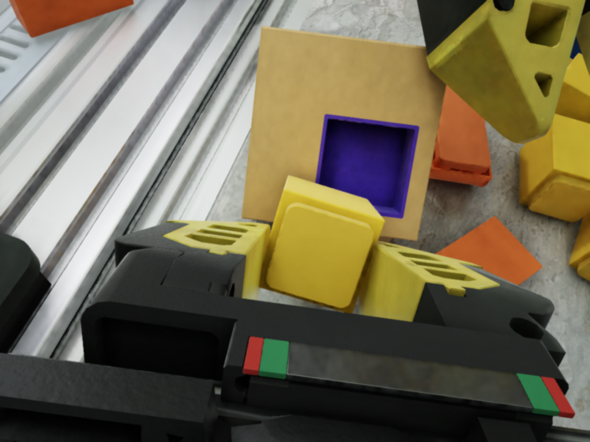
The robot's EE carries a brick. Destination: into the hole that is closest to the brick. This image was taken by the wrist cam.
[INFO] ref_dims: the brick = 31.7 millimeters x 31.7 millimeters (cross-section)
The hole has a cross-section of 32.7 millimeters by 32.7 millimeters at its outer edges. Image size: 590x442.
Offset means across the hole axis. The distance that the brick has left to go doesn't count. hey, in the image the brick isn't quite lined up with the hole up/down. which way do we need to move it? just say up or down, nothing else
up
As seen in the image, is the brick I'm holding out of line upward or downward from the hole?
downward
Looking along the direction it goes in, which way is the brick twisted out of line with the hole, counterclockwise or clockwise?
It's twisted 10° clockwise out of line.
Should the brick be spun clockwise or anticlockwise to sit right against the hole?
anticlockwise
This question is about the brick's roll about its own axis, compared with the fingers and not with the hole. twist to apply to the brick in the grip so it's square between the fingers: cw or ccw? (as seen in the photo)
ccw
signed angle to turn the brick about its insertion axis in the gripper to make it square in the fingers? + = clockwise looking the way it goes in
-9°
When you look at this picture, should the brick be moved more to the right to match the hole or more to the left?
right
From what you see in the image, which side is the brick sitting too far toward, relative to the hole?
The left
